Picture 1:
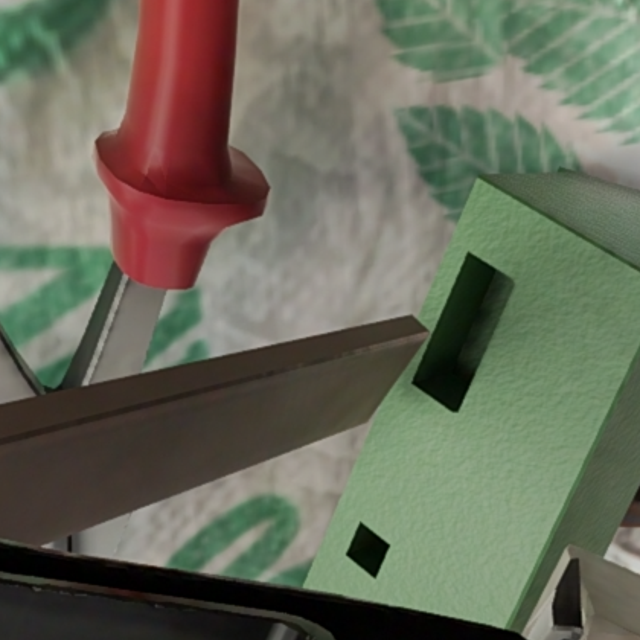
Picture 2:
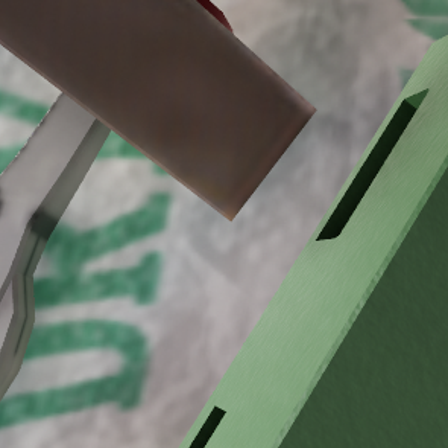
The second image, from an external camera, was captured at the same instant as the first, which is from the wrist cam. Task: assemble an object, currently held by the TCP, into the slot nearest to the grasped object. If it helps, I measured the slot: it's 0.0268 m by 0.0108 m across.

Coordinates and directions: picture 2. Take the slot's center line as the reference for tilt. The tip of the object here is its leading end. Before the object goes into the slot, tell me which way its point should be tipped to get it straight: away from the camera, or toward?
Toward
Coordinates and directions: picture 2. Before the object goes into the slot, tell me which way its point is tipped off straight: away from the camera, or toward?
Away
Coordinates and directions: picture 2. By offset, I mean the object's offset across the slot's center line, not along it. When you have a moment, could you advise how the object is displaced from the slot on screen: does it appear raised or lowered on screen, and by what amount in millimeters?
Lowered, 9 mm
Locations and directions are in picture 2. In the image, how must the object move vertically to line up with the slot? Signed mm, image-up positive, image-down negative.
+9 mm
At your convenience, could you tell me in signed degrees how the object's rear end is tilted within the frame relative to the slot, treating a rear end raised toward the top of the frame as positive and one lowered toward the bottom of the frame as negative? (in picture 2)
+4°
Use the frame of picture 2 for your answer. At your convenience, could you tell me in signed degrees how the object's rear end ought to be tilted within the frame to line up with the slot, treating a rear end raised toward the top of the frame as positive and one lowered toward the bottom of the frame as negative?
-4°
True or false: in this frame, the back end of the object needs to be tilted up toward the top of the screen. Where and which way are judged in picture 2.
False
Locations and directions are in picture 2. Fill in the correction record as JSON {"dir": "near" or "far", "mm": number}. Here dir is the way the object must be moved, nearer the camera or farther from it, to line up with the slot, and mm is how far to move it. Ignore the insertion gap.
{"dir": "near", "mm": 2}
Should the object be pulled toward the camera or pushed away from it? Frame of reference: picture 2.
pulled
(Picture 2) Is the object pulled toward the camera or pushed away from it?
pushed
